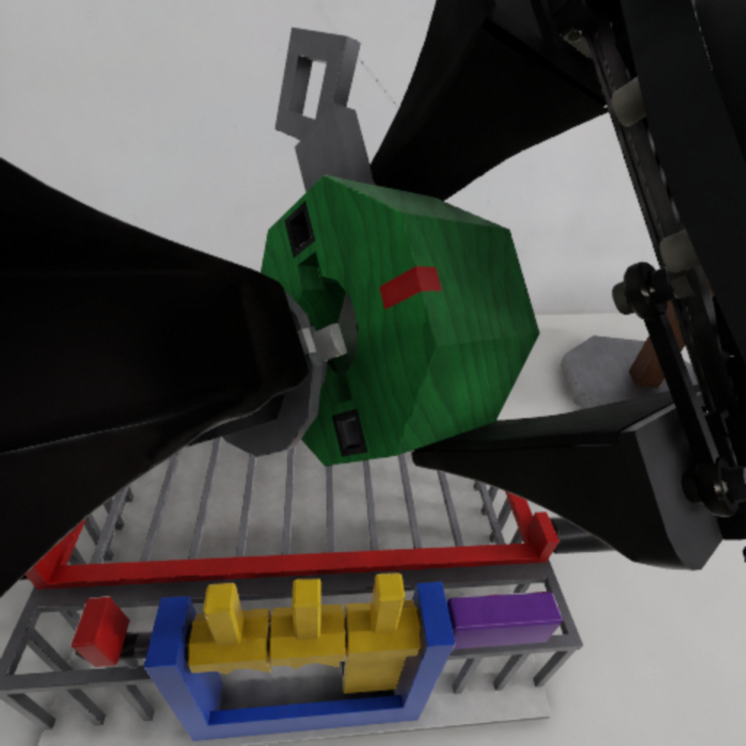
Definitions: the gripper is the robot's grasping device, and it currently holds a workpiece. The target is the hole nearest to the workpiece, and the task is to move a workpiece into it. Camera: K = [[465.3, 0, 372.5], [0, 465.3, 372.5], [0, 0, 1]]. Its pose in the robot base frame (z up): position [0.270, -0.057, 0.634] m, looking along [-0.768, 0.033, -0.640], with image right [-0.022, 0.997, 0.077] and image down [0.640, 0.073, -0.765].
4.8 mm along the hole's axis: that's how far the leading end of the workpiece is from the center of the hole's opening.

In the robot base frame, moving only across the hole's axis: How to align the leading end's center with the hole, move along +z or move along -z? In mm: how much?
9 mm +z

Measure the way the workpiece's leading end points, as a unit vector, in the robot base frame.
[-0.73, 0.58, -0.36]

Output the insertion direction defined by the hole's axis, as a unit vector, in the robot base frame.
[-0.61, 0.74, -0.28]

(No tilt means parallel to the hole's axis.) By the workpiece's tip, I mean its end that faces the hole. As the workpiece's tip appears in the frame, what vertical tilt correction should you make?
Tip tilted down

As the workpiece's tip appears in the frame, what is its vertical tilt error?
Tip tilted up

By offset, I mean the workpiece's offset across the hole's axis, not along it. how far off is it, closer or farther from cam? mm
farther, 7 mm

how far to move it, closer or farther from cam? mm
closer, 7 mm

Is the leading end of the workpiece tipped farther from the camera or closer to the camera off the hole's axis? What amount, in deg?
12° farther

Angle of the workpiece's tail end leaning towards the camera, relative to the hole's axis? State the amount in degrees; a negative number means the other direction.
+12

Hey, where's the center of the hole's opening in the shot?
[324, 329]

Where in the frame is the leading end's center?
[295, 358]

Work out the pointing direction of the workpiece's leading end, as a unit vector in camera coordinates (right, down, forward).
[0.57, -0.15, 0.81]

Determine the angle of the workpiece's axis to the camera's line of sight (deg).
45

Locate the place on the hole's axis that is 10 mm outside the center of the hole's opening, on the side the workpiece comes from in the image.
[289, 331]

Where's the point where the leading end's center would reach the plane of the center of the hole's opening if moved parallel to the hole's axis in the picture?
[310, 356]
